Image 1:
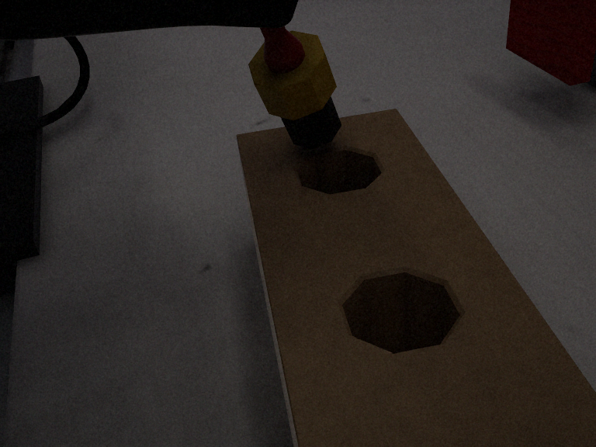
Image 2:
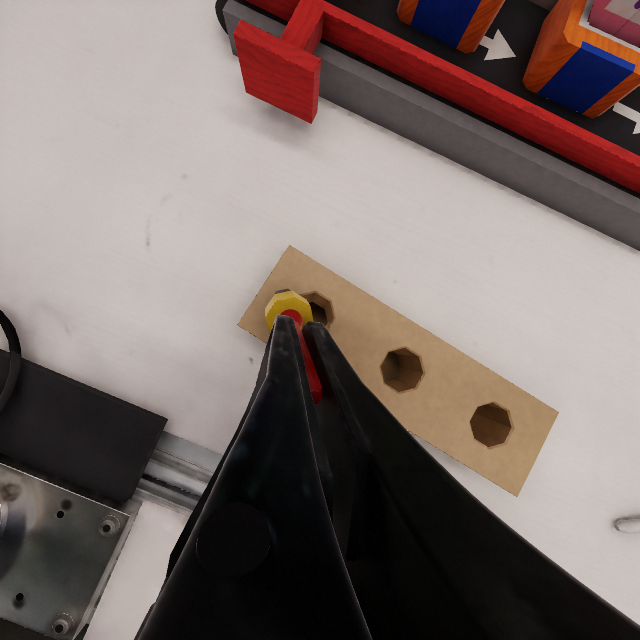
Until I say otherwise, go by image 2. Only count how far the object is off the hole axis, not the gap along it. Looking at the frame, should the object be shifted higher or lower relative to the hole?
Lower

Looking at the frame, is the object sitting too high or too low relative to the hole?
Too high

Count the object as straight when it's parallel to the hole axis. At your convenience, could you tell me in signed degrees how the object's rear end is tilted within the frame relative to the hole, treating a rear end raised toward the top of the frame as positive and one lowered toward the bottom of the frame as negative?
-23°

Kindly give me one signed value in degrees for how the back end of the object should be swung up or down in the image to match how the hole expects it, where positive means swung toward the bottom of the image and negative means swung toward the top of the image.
-23°

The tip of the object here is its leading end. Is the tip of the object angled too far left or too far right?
Too far left

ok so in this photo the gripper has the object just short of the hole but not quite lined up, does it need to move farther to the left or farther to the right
farther to the right

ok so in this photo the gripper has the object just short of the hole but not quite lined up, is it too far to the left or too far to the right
too far to the left
